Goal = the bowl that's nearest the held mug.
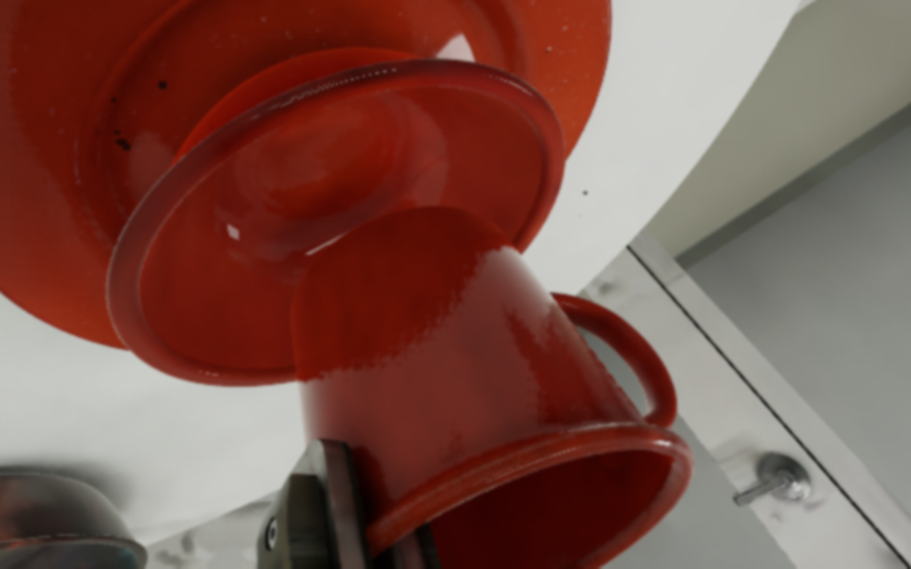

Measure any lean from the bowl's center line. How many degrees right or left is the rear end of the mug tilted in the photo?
3° left.
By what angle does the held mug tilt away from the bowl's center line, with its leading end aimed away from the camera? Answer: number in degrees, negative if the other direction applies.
+13
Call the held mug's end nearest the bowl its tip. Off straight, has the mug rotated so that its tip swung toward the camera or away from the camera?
Away from the camera
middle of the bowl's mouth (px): (370, 262)
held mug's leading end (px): (405, 294)
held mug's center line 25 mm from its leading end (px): (429, 353)
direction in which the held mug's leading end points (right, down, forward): [-0.28, -0.57, 0.77]
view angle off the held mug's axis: 50 deg
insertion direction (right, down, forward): [-0.39, -0.69, 0.60]
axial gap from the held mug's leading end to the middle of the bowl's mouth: 1.72 cm
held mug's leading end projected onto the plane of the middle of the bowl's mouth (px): (386, 256)
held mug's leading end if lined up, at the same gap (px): (388, 302)
